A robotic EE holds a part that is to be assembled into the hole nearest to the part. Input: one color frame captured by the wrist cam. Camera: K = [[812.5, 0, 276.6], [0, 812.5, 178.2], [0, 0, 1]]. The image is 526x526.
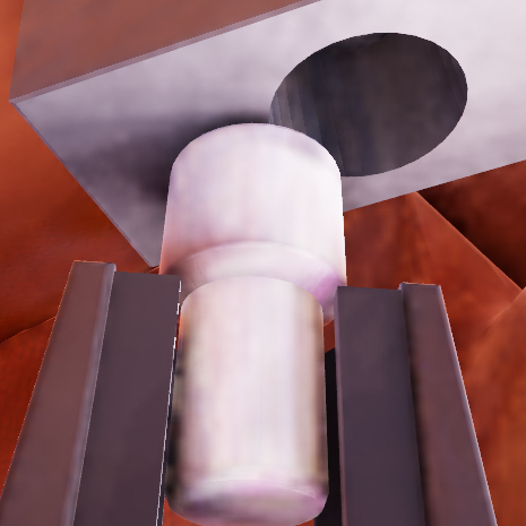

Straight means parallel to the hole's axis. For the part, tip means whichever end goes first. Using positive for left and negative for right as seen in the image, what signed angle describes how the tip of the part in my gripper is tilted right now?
-6°

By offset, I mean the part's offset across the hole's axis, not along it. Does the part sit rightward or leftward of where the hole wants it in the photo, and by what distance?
Leftward, 17.1 mm

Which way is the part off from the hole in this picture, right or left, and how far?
Left, 17.1 mm

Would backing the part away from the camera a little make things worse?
Yes

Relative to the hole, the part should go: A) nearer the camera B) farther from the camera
A

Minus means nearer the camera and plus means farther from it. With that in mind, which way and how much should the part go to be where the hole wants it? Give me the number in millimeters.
-7.5 mm
